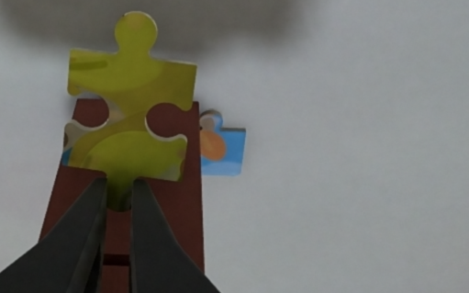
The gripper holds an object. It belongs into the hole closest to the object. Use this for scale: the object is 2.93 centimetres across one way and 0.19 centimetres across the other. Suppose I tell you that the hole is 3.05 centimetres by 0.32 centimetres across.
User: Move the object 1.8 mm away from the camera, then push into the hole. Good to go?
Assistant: No. Swing the object's tail end 11.1° left and 21.9° towards the camera, pivoting on its leading end. Twist it 2.5° counterclockwise, as seen from its tail end. Then make that move, and guide it straight in.
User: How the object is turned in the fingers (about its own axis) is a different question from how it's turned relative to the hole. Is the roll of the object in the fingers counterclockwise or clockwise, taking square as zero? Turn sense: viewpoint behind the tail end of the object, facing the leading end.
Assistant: Clockwise
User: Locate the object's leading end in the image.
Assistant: (118, 209)
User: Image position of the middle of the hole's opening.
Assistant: (123, 260)
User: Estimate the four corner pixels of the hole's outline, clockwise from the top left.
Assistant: (71, 252), (176, 256), (176, 268), (69, 263)
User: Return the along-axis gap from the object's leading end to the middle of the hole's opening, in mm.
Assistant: 27.9 mm
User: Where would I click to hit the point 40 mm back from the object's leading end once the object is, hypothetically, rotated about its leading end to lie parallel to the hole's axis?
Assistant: (104, 92)
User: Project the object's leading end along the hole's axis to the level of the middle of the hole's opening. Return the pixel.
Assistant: (124, 266)
